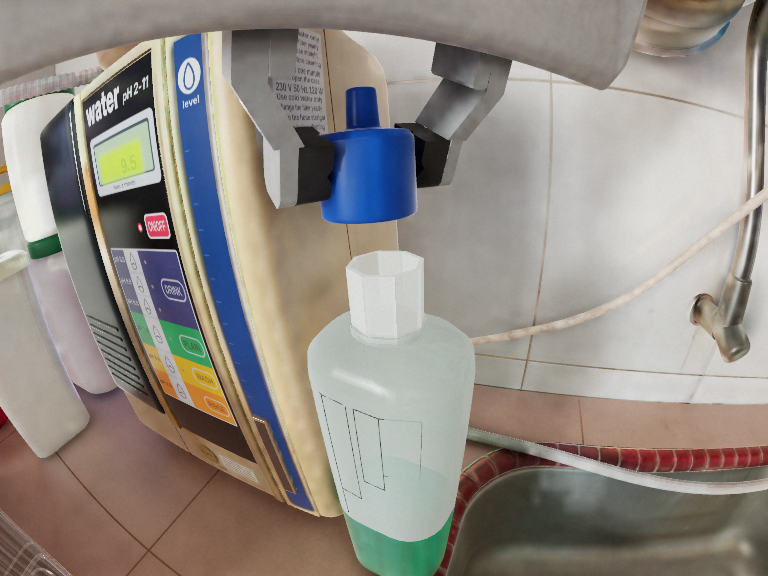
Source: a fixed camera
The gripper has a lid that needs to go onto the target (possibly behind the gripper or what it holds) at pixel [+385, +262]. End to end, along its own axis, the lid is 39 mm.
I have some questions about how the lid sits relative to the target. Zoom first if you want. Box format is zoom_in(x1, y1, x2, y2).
zoom_in(250, 40, 570, 360)
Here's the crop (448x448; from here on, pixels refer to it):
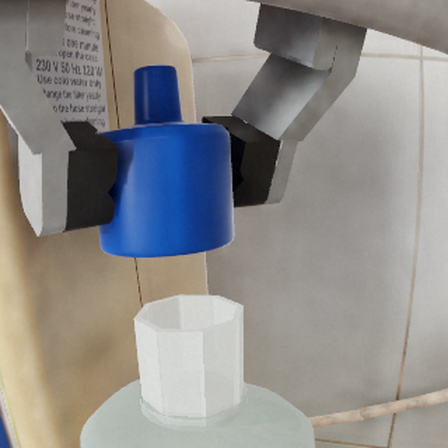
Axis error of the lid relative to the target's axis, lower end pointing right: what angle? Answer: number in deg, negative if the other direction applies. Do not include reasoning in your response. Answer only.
1
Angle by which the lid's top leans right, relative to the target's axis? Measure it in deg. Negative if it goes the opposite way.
-1
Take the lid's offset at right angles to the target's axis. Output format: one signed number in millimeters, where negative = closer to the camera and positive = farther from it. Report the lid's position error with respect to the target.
6.7
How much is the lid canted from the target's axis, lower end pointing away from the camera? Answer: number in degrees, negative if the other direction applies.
-1
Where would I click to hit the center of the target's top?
(189, 311)
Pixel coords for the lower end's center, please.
(167, 243)
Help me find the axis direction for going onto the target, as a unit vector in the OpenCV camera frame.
[0.05, 0.91, 0.41]
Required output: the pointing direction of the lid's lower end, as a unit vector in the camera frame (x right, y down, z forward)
[0.06, 0.92, 0.39]
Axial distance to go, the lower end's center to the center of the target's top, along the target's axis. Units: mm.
13.7 mm
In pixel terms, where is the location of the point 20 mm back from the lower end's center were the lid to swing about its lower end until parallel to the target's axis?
(161, 151)
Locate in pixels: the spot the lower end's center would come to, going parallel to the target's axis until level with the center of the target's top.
(171, 302)
